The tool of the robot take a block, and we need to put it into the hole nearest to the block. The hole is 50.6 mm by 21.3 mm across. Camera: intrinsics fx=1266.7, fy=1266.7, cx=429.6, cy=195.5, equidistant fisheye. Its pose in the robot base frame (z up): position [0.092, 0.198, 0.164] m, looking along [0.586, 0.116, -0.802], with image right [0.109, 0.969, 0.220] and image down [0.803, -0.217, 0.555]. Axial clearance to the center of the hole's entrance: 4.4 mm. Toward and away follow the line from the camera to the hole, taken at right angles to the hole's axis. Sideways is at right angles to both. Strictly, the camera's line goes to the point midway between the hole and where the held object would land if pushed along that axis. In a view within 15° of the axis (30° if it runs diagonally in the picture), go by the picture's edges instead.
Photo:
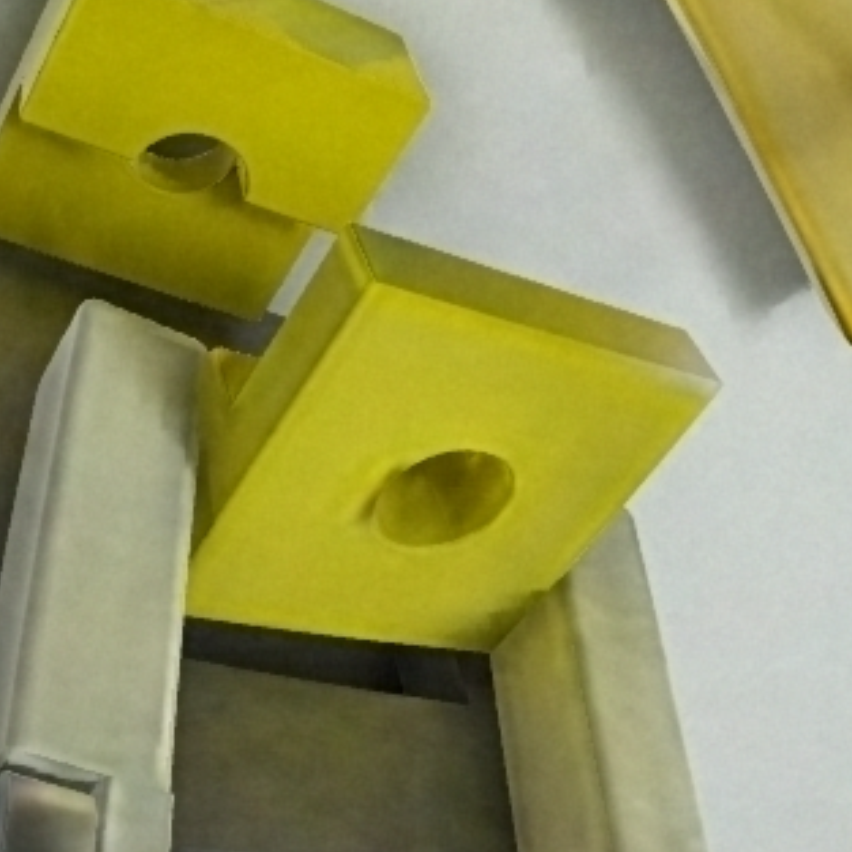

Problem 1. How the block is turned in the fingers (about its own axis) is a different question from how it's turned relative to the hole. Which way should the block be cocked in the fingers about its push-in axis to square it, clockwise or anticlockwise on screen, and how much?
clockwise, 11°
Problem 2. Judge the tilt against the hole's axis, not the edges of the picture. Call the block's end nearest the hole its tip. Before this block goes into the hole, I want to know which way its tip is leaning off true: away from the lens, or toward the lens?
Toward the lens
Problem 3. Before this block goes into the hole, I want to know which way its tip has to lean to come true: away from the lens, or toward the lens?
Away from the lens
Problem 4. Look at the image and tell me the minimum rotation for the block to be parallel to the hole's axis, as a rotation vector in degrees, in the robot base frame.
[1, 1, 1]
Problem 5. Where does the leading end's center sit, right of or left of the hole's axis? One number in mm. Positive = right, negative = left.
0.3
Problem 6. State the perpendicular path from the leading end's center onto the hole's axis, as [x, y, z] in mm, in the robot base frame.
[-1.7, -2.2, 3.3]
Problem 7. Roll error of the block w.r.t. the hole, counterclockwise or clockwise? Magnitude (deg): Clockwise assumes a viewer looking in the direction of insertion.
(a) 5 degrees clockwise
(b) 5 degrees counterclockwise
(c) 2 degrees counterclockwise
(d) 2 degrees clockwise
b
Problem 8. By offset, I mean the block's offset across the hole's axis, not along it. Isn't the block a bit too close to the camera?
No
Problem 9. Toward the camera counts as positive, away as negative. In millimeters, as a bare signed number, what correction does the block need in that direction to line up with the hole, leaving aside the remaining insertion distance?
4.3
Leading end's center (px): (318, 576)
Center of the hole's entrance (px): (288, 612)
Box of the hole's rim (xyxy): [99, 507, 469, 705]
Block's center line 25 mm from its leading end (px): (416, 444)
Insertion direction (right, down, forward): [-0.51, 0.77, 0.39]
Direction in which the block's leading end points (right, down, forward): [-0.51, 0.78, 0.37]
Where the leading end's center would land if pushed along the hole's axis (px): (302, 596)
